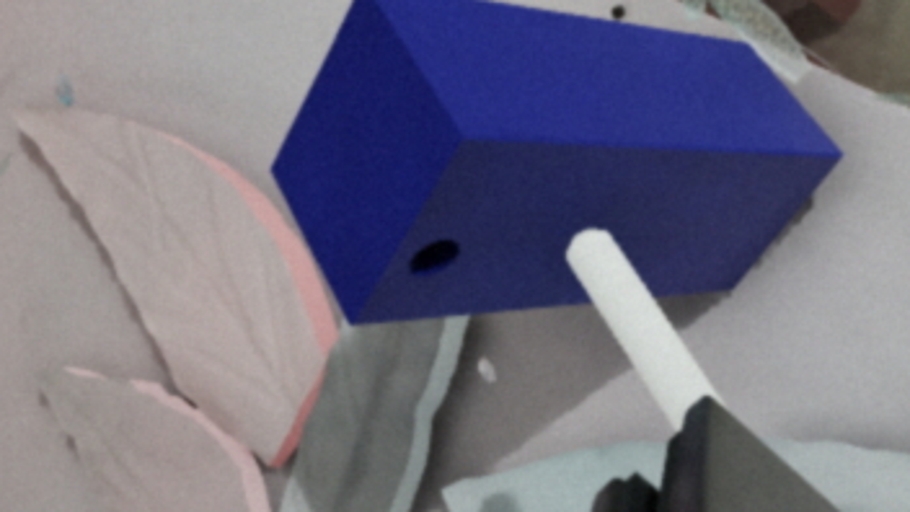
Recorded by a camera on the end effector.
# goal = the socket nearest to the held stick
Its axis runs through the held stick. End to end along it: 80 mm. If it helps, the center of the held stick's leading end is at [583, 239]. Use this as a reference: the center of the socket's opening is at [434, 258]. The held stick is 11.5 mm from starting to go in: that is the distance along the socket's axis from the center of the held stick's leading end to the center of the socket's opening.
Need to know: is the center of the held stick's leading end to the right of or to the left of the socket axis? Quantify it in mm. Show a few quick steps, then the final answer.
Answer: Leading end at [583, 239], socket at [434, 258]
Gap along the axis ≈ 11.5 mm
Pushed straight in, it lands at [544, 181]
Its miss has a component of 133.9 px to the right
Scale that way ≈ 6.97 px/mm
Offset = 133.9 / 6.97 = 19.2 mm
=> Right, 19.2 mm
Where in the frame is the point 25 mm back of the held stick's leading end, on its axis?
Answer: [674, 378]
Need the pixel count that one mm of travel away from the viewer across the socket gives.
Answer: 3.7
